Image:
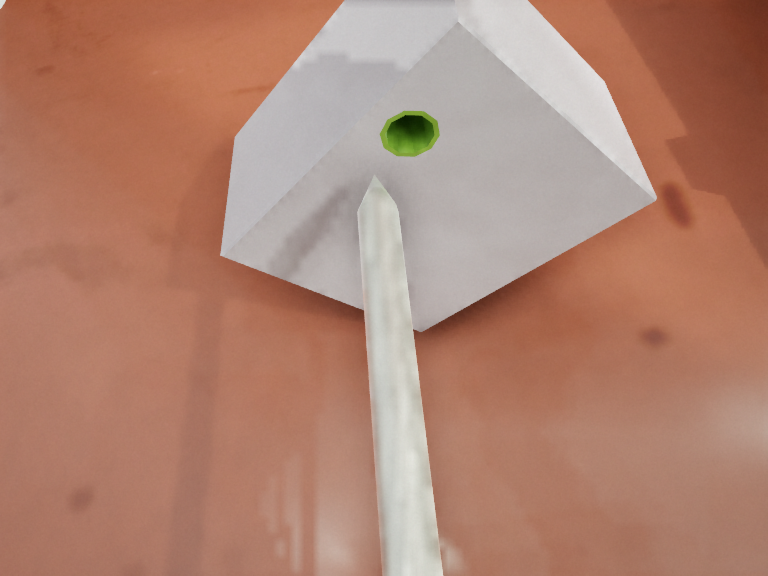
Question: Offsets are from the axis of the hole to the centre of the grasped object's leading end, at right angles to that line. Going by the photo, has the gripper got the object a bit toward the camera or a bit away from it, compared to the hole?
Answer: A bit away from the camera, 1.8 mm.
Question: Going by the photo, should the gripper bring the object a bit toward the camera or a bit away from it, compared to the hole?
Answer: A bit toward the camera, 1.8 mm.
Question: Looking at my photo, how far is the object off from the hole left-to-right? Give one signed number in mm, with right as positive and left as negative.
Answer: -4.8 mm
